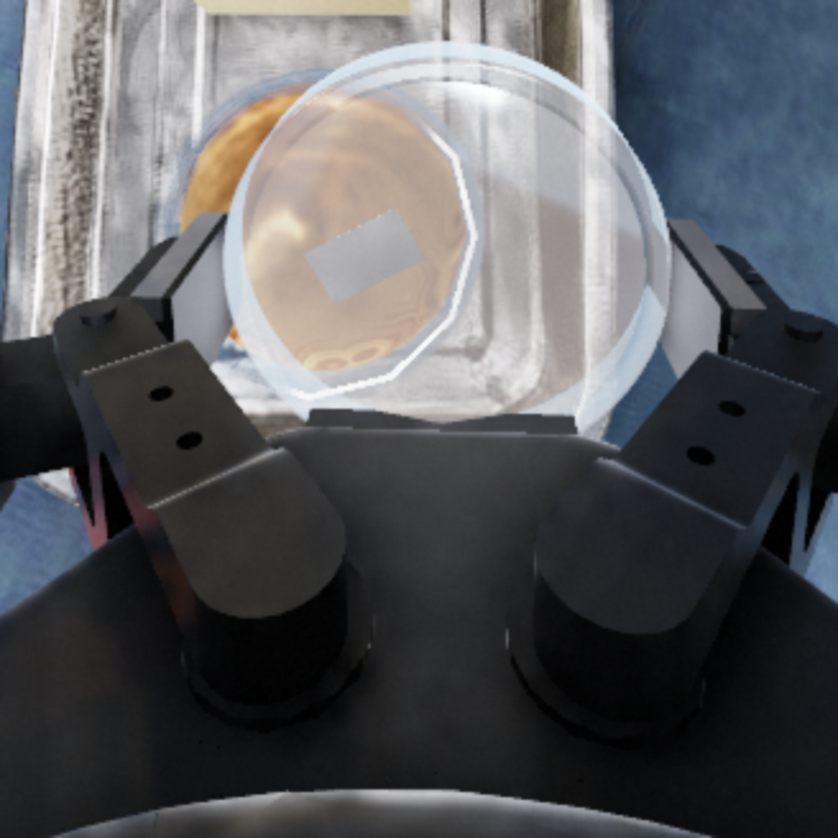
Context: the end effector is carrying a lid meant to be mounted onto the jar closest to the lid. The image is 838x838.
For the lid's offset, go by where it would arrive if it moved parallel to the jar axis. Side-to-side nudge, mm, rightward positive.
-28.4 mm
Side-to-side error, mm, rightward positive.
28.4 mm
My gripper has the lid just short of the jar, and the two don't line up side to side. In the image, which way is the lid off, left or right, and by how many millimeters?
Right, 28.4 mm
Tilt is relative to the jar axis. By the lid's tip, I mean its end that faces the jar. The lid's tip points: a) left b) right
b
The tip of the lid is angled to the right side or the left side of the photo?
It is angled to the right side.
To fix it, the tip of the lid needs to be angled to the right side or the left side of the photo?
It needs to be angled to the left side.
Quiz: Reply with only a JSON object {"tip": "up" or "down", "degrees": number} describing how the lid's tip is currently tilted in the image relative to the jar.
{"tip": "up", "degrees": 21}
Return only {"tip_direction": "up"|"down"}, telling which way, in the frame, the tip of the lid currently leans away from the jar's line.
{"tip_direction": "up"}
